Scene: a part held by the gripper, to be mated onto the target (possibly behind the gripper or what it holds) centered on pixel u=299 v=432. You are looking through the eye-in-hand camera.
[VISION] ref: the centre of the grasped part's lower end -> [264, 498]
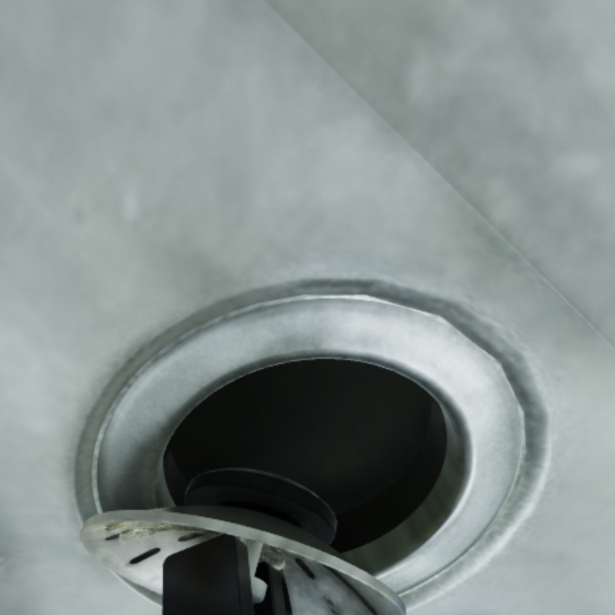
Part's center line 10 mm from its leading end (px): [255, 531]
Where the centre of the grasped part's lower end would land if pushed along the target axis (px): [258, 432]

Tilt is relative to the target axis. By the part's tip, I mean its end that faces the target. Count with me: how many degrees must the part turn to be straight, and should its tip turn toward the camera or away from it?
20 degrees, away from the camera.

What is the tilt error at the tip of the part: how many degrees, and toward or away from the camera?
20° toward the camera

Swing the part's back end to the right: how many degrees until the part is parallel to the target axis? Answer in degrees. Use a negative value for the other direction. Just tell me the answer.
20

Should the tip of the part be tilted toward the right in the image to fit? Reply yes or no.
no
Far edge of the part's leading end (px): [277, 526]
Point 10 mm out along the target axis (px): [302, 452]

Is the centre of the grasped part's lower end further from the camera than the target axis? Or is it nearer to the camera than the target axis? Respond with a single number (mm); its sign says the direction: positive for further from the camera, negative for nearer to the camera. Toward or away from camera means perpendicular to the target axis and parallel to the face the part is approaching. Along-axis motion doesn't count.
-2

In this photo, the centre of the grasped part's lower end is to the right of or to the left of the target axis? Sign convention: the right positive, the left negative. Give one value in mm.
-13

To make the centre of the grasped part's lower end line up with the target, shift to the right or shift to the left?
Right
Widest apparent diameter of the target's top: 263 px
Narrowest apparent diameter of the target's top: 211 px
